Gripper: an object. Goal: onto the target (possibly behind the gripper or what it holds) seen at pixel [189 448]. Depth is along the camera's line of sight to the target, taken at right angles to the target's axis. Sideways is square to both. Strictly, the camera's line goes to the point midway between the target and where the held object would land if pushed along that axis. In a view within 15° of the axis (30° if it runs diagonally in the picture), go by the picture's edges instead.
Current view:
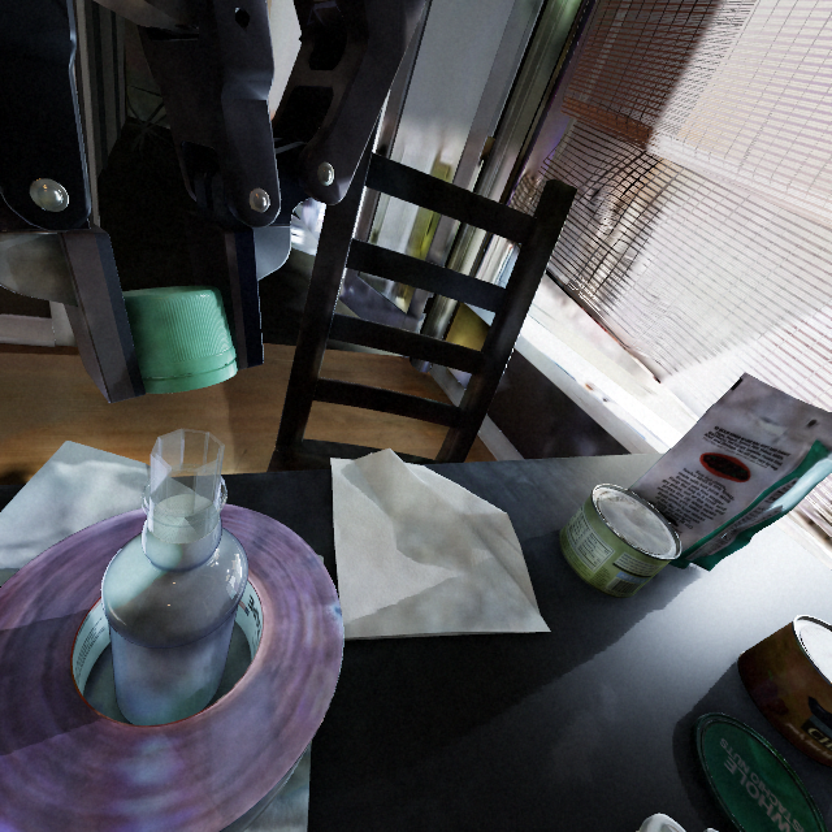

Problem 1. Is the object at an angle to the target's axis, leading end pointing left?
No
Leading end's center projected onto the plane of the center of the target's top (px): [183, 456]
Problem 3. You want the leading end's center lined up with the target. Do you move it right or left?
Right
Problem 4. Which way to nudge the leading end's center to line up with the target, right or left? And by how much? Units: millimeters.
Right, 1.6 mm
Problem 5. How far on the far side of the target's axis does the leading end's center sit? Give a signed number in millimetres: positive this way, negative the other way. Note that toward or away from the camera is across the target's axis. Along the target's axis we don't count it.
-3.5
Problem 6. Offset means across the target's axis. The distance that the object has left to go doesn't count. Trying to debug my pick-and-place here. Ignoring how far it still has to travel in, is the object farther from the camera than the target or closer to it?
Closer
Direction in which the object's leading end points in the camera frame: [0.04, 0.92, 0.39]
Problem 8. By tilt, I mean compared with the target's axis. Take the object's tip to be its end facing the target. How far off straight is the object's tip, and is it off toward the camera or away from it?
19°, toward the camera
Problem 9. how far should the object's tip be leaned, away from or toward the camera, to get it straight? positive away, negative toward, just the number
+19°
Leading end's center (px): [187, 378]
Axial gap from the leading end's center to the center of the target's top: 28.9 mm
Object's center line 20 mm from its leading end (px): [167, 301]
